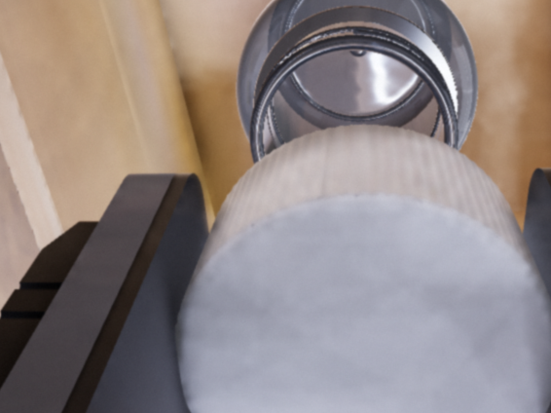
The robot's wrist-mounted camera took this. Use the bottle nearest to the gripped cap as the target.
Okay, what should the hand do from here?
Move the gripped cap 2.0 mm left and 5.3 mm to the near side. Then push it straight on.
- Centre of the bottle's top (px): (352, 143)
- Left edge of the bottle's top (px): (247, 140)
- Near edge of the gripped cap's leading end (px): (369, 123)
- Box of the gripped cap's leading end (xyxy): [208, 124, 522, 396]
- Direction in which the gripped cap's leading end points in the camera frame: [0.06, -0.45, 0.89]
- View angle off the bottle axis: 18 deg
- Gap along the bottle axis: 32.4 mm
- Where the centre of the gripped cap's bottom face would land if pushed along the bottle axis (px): (364, 175)
